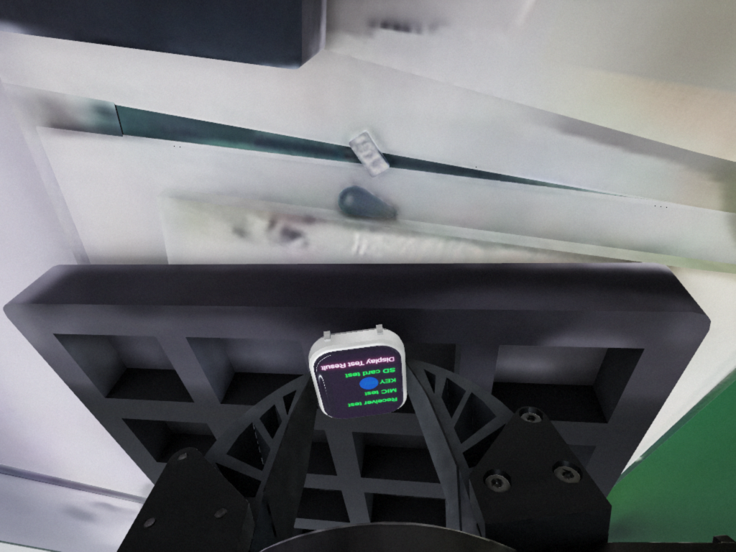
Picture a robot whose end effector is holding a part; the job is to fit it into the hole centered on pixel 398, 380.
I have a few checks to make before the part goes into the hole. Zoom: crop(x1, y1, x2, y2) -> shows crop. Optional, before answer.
crop(200, 140, 580, 520)
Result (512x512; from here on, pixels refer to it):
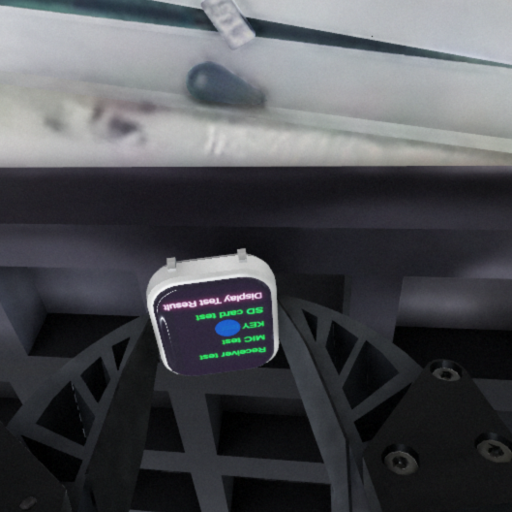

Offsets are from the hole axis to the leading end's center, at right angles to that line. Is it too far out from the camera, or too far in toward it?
Too far in toward the camera, 23.9 mm.

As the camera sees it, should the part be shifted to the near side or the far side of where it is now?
the far side

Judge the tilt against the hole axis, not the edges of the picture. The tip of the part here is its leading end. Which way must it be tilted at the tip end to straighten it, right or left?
right

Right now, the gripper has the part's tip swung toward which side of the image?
Left

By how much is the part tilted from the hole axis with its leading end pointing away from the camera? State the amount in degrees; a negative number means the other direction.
+2.4

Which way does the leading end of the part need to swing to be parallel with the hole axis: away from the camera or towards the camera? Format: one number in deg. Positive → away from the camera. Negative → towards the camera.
-2.4
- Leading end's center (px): (214, 301)
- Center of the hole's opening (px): (267, 324)
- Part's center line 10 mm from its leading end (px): (216, 327)
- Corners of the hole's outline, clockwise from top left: (178, 270), (353, 274), (345, 372), (198, 364)
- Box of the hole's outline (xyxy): [178, 270, 353, 372]
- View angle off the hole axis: 52.6 degrees
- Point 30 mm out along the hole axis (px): (262, 403)

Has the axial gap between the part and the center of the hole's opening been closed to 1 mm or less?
No
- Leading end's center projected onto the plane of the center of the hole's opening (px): (219, 272)
